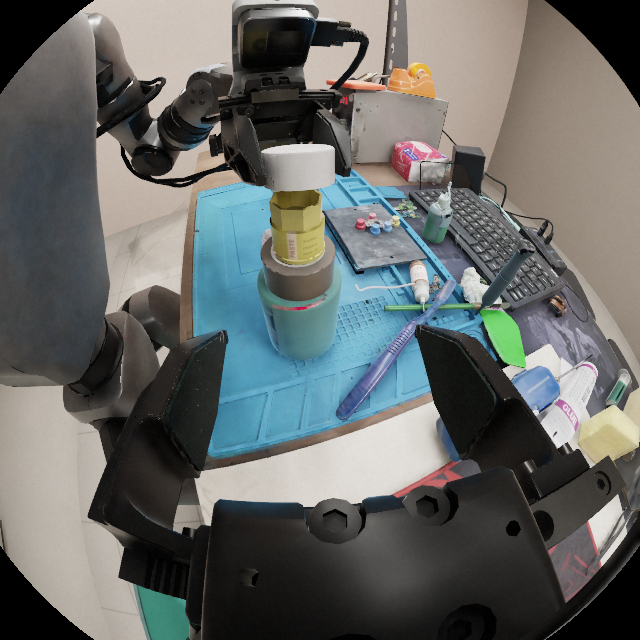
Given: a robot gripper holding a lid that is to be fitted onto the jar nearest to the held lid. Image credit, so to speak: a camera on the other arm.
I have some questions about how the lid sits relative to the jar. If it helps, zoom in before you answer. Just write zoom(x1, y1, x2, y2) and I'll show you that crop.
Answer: zoom(230, 120, 390, 280)
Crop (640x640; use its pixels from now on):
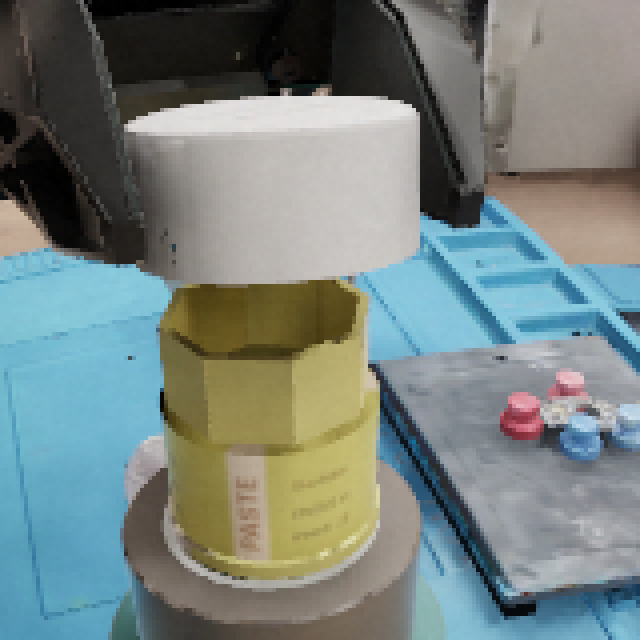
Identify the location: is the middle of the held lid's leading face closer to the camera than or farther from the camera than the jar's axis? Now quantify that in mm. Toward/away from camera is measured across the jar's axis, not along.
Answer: Closer, 13.7 mm
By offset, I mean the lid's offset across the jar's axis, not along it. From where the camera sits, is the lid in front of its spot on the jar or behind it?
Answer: in front
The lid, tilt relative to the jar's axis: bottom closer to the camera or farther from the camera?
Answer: Closer
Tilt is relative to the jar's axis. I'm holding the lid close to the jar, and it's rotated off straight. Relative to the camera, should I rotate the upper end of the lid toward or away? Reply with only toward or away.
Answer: toward
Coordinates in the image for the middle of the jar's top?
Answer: [265, 308]
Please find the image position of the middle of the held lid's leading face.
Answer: [276, 247]
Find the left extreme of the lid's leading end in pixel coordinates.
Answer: [135, 259]
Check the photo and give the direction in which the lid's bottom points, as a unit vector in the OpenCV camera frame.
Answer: [0.02, 0.73, 0.68]
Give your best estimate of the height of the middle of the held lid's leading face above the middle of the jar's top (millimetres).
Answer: 16.2 mm
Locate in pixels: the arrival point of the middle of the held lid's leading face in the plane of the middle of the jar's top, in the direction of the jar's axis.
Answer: [280, 356]
